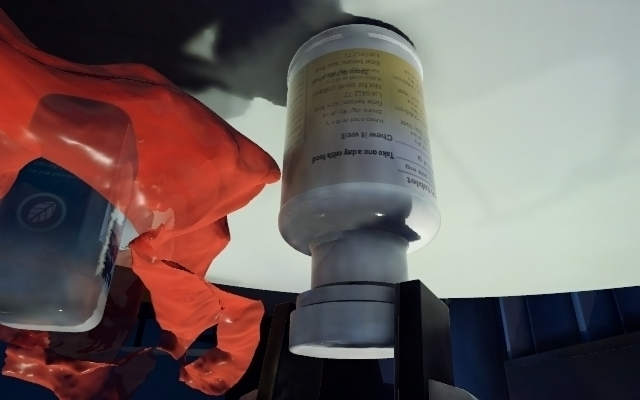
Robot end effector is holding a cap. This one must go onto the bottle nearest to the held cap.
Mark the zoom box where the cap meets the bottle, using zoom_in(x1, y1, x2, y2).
zoom_in(230, 210, 420, 400)
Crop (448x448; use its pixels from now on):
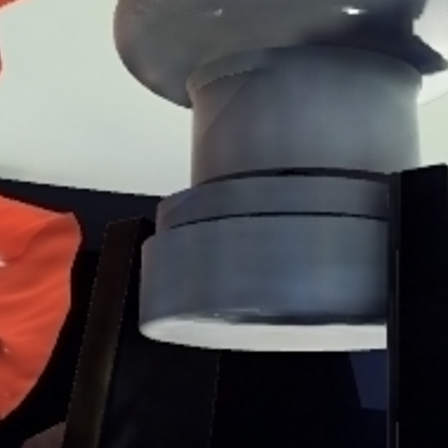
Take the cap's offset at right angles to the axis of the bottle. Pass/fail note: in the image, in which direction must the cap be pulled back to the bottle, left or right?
Right
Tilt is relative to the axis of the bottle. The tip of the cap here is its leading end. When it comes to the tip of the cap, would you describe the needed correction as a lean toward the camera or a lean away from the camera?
Toward
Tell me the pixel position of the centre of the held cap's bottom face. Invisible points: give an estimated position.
[291, 211]
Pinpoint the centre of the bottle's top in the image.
[306, 195]
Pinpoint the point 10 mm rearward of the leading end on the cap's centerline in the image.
[293, 289]
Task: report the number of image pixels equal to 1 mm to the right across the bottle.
7.3
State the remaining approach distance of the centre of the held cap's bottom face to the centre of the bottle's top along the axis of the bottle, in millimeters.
3 mm
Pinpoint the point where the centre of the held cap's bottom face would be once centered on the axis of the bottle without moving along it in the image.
[306, 214]
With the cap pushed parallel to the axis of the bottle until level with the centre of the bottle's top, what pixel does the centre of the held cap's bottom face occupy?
[291, 192]
